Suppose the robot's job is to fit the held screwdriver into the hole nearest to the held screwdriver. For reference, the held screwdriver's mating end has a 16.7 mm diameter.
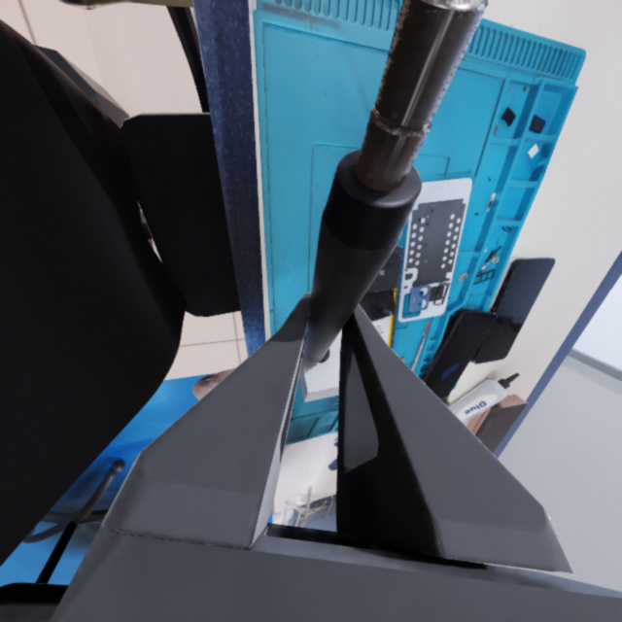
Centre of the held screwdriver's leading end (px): (314, 352)
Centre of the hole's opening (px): (319, 352)
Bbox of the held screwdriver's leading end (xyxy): [303, 341, 324, 362]
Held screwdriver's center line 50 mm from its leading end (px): (320, 334)
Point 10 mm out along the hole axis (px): (320, 347)
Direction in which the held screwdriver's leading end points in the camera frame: [-0.06, 0.38, 0.92]
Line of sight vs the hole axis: 21°
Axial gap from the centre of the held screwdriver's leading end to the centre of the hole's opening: 3 mm
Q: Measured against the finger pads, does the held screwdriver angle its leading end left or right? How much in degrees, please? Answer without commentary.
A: 0°
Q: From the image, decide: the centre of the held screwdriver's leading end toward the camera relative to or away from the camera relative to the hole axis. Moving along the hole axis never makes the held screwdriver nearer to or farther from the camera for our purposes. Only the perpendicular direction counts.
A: Toward
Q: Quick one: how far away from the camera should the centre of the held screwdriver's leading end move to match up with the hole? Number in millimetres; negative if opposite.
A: 2
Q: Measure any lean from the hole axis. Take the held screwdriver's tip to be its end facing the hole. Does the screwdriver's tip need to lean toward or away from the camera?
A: It needs to lean toward the camera.
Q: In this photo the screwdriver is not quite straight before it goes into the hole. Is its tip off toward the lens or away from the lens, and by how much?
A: Away from the lens, 8°
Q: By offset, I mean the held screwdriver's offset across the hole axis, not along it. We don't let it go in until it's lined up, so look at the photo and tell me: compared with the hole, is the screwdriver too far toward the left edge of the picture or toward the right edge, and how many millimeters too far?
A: Toward the left edge, 4 mm
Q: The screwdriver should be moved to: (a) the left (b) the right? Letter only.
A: b
